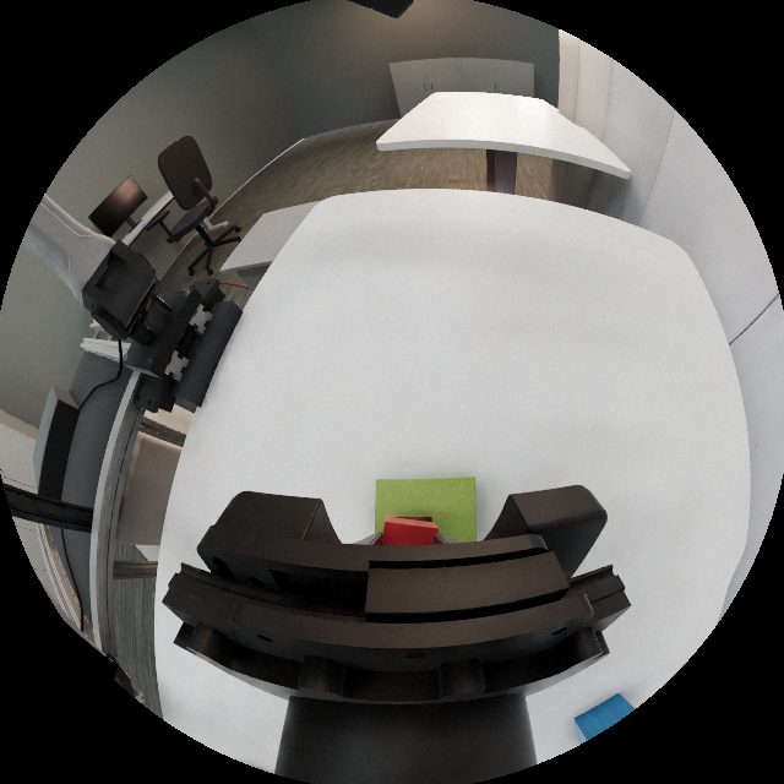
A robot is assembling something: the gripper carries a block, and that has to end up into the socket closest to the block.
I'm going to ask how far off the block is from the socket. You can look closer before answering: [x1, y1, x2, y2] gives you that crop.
[320, 480, 450, 610]
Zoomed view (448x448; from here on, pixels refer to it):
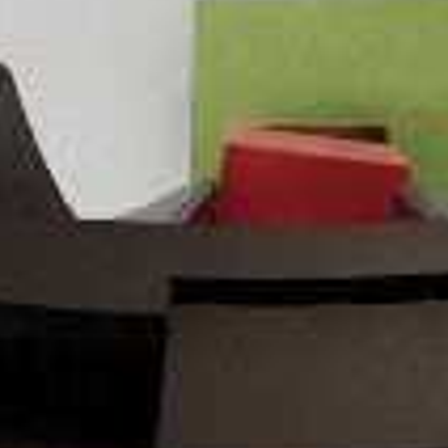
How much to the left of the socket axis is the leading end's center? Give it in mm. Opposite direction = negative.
-0.1
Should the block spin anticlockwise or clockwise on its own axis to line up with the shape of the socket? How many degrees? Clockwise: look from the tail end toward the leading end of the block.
Anticlockwise, 8°
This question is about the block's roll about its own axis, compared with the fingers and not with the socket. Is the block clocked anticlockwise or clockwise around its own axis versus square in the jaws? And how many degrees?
Clockwise, 8°
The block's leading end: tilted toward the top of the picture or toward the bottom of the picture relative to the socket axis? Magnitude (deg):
Up, 3°
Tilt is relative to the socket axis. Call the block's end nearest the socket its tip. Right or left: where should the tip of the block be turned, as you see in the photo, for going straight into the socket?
right
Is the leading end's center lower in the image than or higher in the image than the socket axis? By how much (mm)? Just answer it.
Lower, 0.3 mm
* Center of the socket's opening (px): (308, 204)
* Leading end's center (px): (301, 213)
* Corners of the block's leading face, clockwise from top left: (234, 123), (392, 144), (367, 298), (209, 278)
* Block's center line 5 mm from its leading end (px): (301, 219)
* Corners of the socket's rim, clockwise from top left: (232, 125), (387, 125), (386, 282), (229, 277)
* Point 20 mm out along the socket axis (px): (293, 219)
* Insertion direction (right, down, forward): [0.19, 0.39, 0.90]
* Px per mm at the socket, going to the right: 5.3
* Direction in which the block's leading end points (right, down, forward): [0.05, 0.34, 0.94]
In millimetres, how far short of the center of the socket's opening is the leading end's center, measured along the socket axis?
Hard to tell when looking along the axis: about 0 to 19 mm. A side view would help.
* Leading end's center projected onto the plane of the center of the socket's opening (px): (309, 205)
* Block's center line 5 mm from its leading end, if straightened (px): (297, 217)
